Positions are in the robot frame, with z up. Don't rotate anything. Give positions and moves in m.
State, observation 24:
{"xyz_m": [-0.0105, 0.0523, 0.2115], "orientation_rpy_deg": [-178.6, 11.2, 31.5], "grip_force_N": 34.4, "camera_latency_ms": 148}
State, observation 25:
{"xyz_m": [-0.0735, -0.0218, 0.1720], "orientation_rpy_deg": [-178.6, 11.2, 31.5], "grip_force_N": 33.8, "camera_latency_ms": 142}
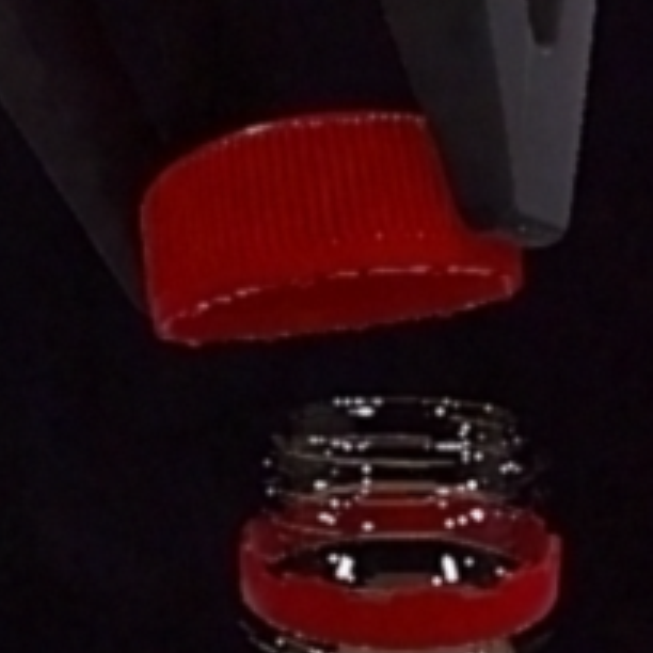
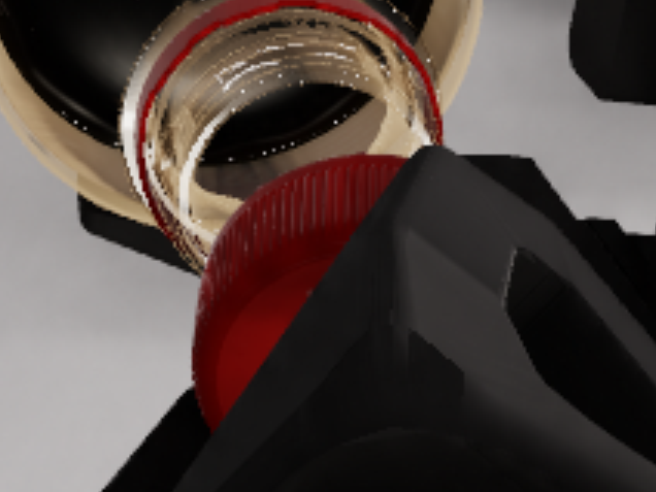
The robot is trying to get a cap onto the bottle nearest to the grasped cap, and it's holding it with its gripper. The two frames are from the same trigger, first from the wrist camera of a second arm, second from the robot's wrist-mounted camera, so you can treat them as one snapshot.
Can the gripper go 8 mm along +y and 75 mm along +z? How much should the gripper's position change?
[0.0000, 0.0080, 0.0750]
